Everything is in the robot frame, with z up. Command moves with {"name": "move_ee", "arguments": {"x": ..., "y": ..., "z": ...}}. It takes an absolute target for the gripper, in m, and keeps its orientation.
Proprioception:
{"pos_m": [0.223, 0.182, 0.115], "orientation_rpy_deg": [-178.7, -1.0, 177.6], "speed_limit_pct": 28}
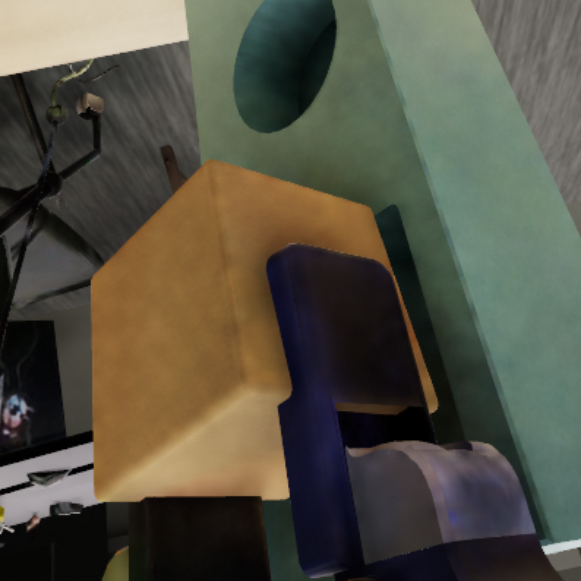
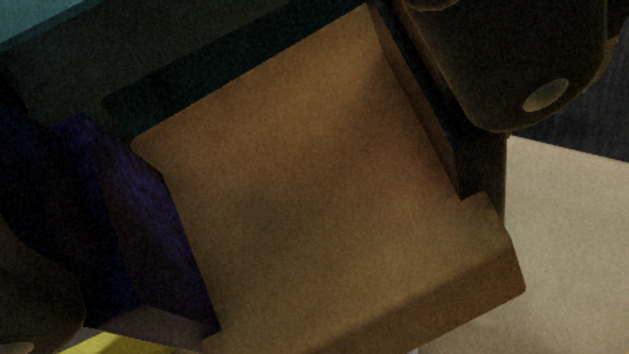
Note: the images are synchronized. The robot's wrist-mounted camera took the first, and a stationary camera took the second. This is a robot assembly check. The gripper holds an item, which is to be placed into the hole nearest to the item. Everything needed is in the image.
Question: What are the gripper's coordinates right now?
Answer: [0.223, 0.182, 0.115]
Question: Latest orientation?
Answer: [-178.7, -1.0, 177.6]
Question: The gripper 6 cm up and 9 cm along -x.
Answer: {"name": "move_ee", "arguments": {"x": 0.133, "y": 0.182, "z": 0.175}}
